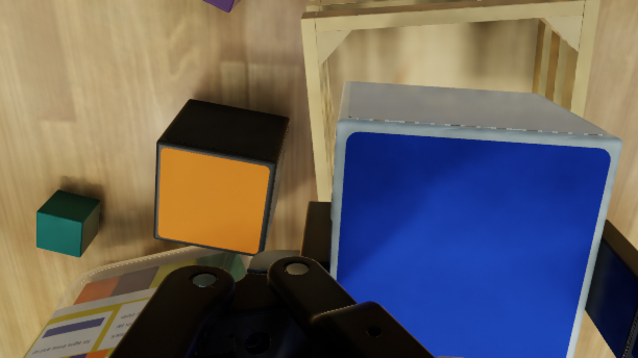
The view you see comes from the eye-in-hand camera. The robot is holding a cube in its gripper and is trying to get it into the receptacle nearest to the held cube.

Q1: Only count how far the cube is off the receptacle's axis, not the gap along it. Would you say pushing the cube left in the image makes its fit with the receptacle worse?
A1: Yes

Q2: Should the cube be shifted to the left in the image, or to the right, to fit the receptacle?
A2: It should be shifted to the right.

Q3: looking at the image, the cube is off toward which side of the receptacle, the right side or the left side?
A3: the left side

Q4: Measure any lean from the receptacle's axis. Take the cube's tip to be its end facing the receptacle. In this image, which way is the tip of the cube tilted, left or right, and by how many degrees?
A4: Left, 3 degrees

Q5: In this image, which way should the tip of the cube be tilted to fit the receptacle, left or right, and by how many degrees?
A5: Right, 3 degrees

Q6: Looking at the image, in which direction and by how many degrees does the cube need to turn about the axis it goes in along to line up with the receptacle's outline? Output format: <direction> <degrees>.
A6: counterclockwise 7

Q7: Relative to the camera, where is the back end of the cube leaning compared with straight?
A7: Toward the camera

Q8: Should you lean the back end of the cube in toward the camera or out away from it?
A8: away

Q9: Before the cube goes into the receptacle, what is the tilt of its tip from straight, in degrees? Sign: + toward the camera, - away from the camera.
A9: -10°

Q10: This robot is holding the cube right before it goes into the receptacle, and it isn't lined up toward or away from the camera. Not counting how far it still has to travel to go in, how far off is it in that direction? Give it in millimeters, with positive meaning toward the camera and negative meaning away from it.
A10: +22.3 mm

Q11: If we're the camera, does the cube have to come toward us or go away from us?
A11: away from us
